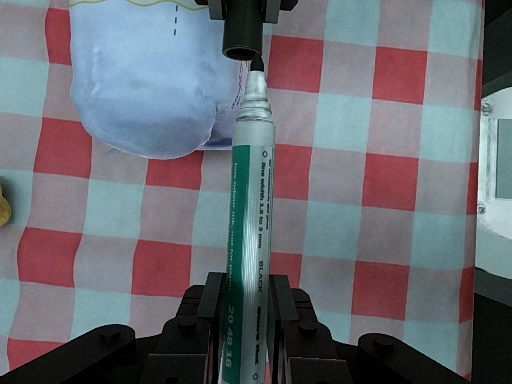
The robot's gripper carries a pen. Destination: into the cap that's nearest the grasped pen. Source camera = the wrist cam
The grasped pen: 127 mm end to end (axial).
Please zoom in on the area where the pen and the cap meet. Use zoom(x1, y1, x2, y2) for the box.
zoom(200, 0, 320, 120)
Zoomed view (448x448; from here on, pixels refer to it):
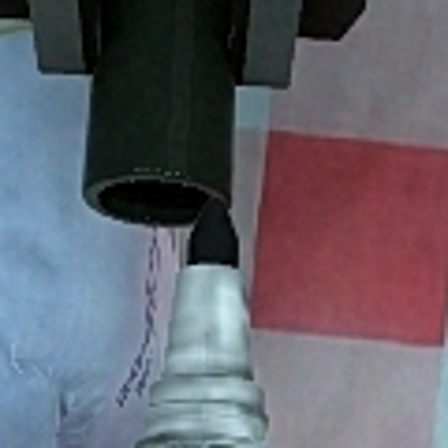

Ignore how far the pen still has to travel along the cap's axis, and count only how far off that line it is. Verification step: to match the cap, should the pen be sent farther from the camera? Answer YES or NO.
YES

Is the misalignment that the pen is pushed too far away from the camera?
No

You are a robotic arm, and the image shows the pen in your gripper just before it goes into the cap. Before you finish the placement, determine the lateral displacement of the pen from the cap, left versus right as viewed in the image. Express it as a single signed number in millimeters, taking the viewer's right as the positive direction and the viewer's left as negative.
+6.0 mm

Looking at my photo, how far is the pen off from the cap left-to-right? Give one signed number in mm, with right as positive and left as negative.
+6.0 mm

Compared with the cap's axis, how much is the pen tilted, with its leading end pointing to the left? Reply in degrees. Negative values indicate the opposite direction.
1
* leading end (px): [215, 200]
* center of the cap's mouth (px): [157, 202]
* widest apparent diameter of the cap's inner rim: 118 px
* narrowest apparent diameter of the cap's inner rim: 40 px
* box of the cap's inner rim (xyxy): [98, 180, 215, 222]
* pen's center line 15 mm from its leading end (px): [209, 349]
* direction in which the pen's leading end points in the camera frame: [0.04, -1.00, 0.04]
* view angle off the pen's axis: 70°
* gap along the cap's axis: 4.0 mm
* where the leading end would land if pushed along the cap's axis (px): [217, 160]
